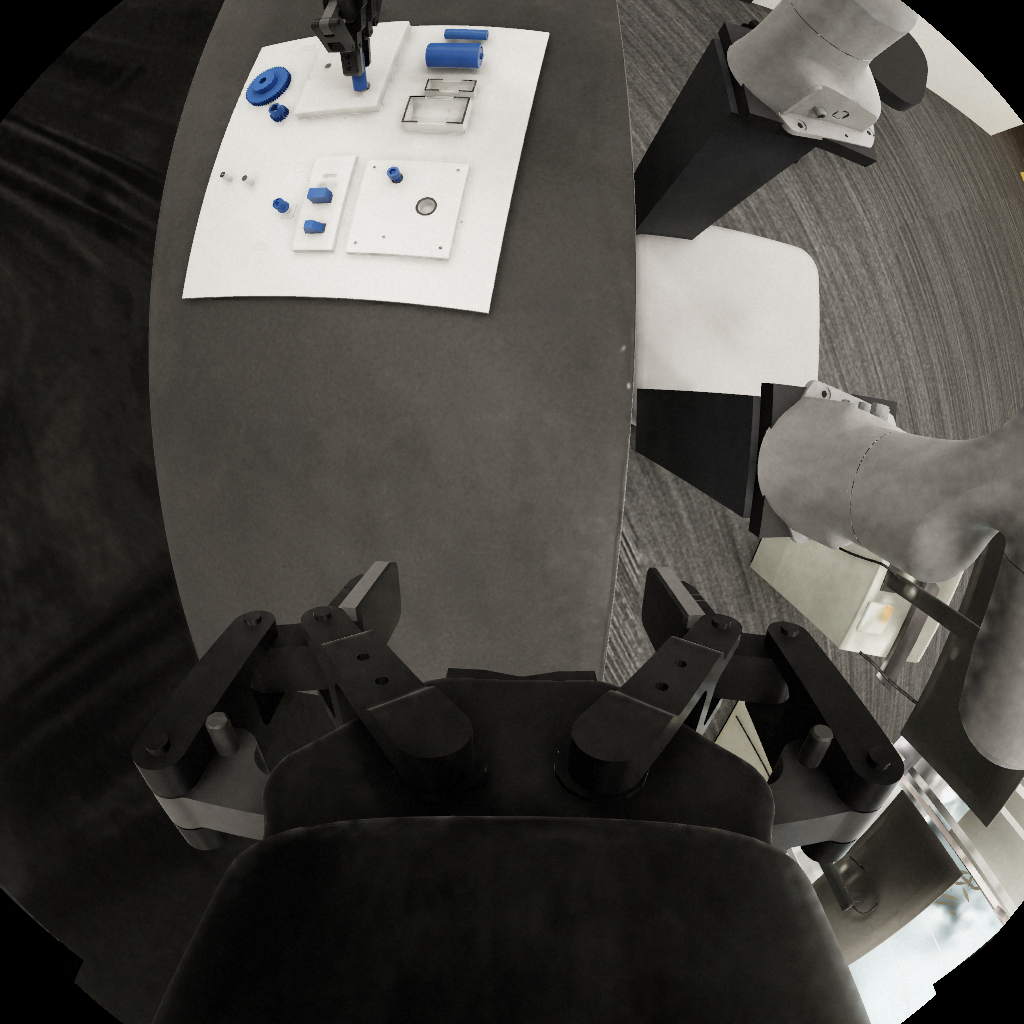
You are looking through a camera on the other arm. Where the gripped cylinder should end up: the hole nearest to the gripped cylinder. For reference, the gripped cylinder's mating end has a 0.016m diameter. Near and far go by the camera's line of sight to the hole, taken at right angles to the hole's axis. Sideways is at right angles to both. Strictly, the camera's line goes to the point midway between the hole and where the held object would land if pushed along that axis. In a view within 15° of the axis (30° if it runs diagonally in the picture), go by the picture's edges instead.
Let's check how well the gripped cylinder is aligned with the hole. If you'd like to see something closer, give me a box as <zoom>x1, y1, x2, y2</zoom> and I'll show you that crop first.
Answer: <zoom>310, 40, 410, 140</zoom>
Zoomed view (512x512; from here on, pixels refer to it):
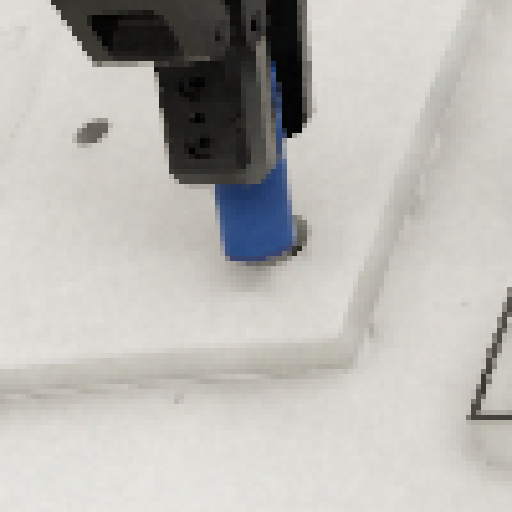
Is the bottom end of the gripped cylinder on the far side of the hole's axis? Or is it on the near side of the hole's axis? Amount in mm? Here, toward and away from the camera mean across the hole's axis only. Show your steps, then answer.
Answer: Lower end at (259, 246), hole at (272, 240)
Gap along the axis ≈ 5.9 mm
Pushed straight in, it lands at (267, 260)
Its miss has a component of 15.4 px to the near side
Scale that way ≈ 2.83 px/mm
Offset = 15.4 / 2.83 = 5.4 mm
Answer: 5.4 mm to the near side
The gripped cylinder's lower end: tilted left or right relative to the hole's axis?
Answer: left
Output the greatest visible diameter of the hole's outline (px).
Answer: 77
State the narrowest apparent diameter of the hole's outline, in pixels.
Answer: 47
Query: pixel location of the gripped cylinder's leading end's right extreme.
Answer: (295, 237)
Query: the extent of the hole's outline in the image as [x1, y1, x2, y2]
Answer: [236, 214, 309, 268]
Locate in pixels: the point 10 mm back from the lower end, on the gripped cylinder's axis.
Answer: (254, 213)
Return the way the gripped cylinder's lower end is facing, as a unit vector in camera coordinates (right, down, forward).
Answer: [-0.14, 0.05, 0.99]
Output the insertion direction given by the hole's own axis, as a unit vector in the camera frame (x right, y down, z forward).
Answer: [0.02, -0.28, 0.96]
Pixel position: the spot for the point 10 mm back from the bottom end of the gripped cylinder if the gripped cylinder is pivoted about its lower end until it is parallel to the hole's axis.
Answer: (245, 223)
